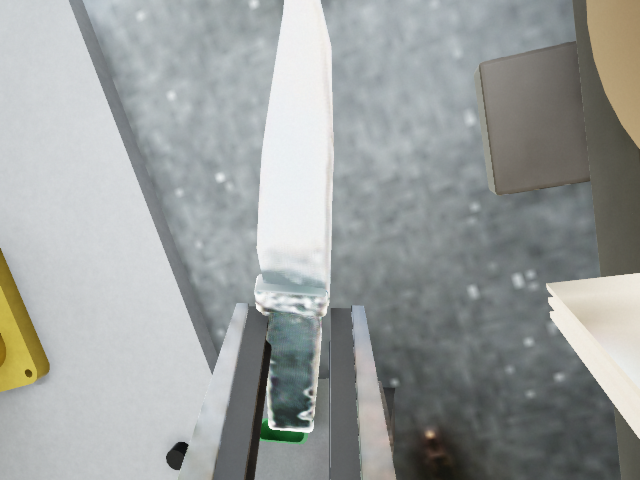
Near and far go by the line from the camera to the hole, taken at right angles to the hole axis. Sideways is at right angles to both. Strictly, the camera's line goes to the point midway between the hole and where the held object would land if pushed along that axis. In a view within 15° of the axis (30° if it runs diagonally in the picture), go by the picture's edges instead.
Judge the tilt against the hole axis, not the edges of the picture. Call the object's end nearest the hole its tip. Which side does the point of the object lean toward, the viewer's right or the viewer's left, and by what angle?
The viewer's left, 13°

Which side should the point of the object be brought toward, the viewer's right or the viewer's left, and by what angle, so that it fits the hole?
The viewer's right, 13°

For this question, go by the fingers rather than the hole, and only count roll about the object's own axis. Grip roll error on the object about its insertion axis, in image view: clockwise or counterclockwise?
clockwise

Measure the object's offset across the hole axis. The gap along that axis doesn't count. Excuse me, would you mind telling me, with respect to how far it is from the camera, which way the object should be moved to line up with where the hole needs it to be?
Farther from the camera

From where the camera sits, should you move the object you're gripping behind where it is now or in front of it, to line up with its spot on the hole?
Behind

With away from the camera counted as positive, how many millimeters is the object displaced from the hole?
-6.9 mm

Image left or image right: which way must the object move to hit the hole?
Image left

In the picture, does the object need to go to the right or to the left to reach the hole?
It needs to go to the left.

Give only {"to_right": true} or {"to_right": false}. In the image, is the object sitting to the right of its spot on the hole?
{"to_right": true}

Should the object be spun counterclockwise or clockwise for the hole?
Clockwise

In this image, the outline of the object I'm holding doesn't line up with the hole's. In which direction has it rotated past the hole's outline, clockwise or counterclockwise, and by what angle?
Counterclockwise, 6°.

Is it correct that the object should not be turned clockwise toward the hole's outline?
No
